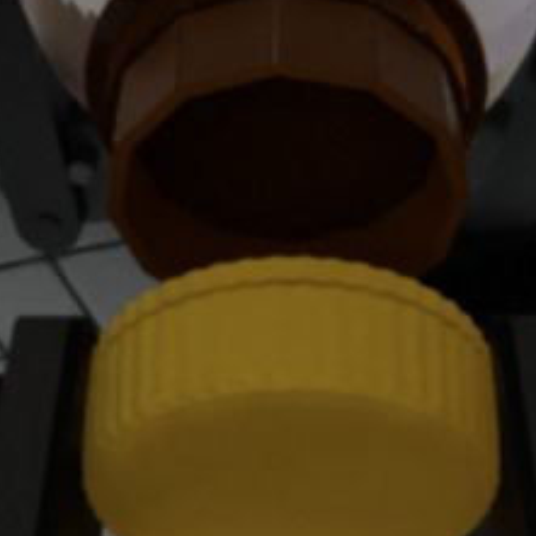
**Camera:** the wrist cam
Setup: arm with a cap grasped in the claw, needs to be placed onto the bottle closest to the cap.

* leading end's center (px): (293, 382)
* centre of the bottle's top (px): (288, 206)
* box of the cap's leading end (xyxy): [89, 253, 493, 483]
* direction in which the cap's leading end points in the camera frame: [-0.03, -0.80, 0.61]
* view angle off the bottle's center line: 45.6°
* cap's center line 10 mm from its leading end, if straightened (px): (294, 467)
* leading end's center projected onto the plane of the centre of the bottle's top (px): (292, 314)
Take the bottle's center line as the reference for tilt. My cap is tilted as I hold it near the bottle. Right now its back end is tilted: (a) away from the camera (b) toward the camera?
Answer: a
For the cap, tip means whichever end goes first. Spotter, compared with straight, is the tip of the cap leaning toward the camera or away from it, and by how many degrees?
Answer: Toward the camera, 2.2°
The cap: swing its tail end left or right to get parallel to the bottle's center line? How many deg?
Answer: 0.6° right
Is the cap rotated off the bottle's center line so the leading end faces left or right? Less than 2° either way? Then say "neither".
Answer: neither
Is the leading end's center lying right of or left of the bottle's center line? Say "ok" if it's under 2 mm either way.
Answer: ok
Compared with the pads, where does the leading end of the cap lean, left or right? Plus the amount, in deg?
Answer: 0.4° right
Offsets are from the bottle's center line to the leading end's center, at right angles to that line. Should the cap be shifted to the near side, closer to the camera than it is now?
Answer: Yes
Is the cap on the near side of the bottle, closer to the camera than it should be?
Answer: No
